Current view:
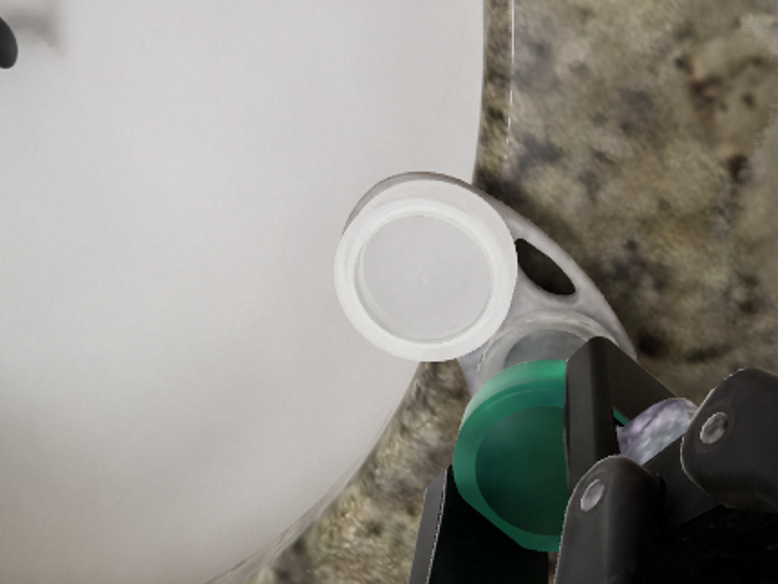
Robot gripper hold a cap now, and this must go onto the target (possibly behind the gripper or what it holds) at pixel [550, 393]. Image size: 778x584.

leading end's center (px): (552, 441)
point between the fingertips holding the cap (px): (551, 441)
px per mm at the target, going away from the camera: 5.0
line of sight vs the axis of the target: 29 deg
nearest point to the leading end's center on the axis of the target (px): (546, 428)
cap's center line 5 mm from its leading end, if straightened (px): (550, 458)
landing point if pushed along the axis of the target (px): (556, 405)

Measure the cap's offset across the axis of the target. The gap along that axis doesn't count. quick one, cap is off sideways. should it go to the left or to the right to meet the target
to the left

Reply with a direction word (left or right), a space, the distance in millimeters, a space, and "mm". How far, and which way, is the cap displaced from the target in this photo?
right 1.2 mm

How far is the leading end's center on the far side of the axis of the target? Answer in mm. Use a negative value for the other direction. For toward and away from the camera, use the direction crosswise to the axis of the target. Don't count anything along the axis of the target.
2.3
